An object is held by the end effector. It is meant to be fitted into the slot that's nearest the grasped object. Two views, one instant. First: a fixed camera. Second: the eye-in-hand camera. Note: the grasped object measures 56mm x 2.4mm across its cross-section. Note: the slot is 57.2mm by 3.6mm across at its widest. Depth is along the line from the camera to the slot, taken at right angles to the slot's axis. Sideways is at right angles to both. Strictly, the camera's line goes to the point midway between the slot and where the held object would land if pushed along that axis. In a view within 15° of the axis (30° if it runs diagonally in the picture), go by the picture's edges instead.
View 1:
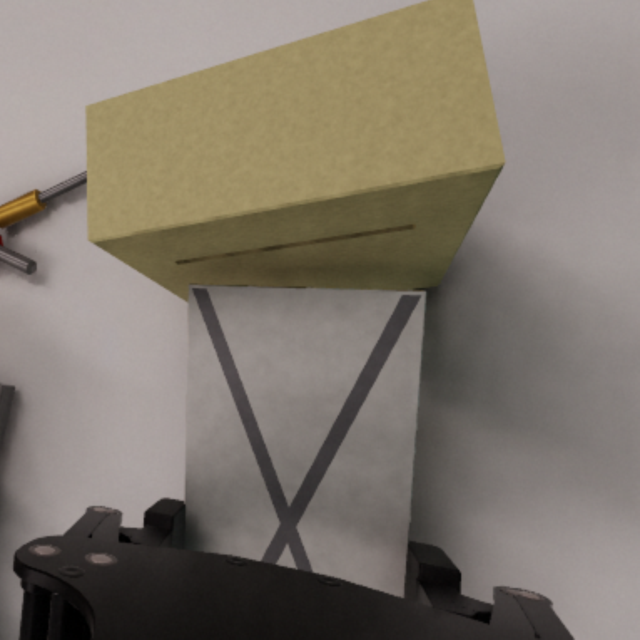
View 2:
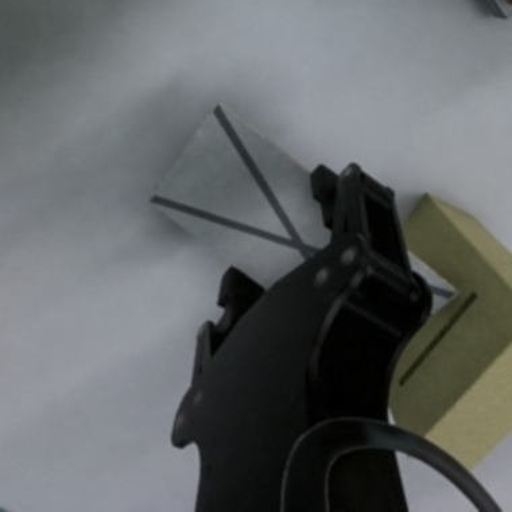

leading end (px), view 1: (298, 287)
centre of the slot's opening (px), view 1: (284, 246)
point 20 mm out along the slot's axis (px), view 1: (292, 325)
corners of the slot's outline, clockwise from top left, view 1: (173, 261), (416, 223), (415, 228), (178, 264)
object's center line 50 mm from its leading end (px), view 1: (290, 476)
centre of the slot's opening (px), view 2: (435, 341)
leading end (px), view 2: (412, 330)
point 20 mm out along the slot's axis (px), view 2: (400, 328)
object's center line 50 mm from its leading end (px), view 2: (325, 263)
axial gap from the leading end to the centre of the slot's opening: 9.8 mm
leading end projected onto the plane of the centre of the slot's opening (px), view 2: (429, 336)
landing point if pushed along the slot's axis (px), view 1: (294, 250)

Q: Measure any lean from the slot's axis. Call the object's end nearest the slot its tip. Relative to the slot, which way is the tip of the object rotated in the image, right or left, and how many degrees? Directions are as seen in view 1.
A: Right, 8 degrees

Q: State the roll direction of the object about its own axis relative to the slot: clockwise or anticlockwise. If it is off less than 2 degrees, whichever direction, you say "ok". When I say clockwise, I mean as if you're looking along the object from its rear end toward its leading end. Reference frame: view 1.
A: clockwise

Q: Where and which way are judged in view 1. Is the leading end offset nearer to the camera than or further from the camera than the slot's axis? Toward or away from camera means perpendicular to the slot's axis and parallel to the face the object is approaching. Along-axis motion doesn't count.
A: further

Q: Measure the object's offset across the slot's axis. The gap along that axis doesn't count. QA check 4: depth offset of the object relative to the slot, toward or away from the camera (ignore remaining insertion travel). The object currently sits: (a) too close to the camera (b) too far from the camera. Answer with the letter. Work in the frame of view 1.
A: b

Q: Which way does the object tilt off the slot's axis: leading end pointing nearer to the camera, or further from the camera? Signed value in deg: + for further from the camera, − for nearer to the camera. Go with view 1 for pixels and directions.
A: -18

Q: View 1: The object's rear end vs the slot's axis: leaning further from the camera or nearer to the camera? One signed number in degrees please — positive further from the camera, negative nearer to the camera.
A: 18

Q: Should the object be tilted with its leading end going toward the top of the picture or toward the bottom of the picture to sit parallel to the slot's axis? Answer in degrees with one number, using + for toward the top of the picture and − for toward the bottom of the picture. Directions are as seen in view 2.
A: 17
